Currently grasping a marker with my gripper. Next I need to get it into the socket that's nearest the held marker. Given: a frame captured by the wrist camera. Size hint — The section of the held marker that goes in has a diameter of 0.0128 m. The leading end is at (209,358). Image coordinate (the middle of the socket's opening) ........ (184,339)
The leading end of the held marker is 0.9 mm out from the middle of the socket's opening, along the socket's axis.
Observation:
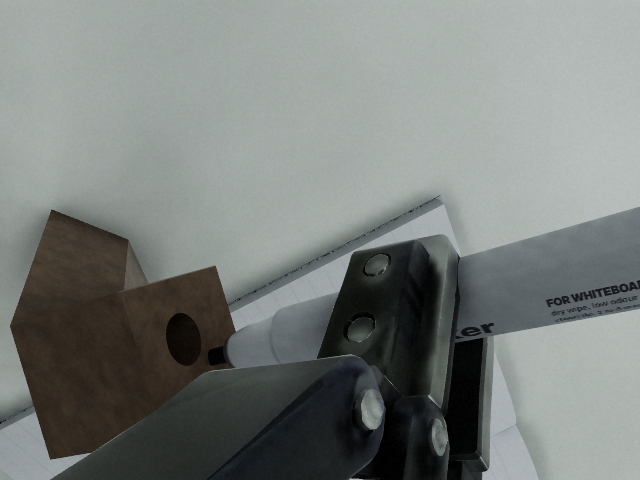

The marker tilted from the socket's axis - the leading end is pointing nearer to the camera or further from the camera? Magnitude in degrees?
Further, 6.3 degrees
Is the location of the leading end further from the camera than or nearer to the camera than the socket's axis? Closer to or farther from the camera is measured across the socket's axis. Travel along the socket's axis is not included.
Further
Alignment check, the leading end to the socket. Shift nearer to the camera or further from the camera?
Nearer
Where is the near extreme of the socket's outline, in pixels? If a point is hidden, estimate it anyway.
(166,342)
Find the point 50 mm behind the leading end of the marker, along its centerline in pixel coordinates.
(372,320)
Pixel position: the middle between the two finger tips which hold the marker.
(426,284)
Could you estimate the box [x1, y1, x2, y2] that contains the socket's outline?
[166, 312, 201, 365]
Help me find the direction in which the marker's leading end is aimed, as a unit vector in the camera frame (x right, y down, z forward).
[-0.84, 0.28, 0.48]
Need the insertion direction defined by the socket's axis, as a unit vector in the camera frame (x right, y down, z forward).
[-0.88, 0.27, 0.38]
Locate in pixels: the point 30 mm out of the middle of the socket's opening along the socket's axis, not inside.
(283,313)
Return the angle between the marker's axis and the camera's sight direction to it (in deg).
47.4 degrees
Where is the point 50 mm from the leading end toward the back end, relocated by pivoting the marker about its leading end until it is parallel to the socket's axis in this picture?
(380,317)
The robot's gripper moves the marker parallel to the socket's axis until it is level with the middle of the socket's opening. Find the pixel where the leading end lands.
(206,358)
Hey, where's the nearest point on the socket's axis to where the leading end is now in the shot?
(187,338)
